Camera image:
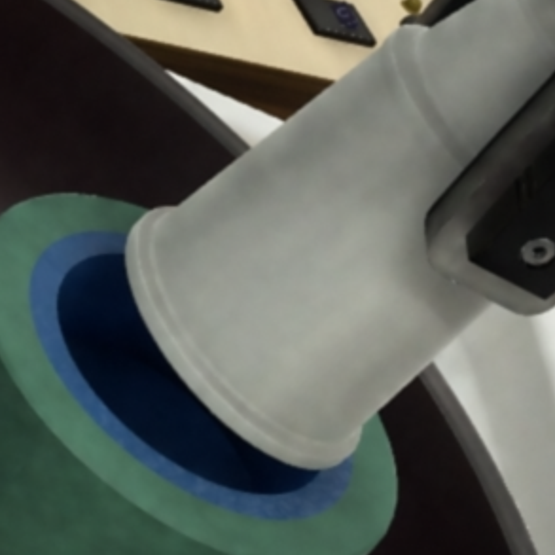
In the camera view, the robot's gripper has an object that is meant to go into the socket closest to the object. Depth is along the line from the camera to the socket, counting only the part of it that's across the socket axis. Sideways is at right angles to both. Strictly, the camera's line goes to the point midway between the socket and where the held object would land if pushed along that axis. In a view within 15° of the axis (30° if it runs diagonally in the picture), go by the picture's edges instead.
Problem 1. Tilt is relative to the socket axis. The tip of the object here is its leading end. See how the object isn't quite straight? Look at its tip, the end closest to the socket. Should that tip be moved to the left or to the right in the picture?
Right
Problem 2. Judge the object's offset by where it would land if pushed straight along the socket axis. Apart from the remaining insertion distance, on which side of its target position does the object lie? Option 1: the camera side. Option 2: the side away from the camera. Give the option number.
2
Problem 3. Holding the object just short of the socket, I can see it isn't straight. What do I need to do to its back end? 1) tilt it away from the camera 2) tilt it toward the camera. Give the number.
2
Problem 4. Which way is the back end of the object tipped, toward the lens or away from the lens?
Away from the lens
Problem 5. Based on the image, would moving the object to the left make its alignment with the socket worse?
No
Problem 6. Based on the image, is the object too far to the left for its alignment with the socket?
No
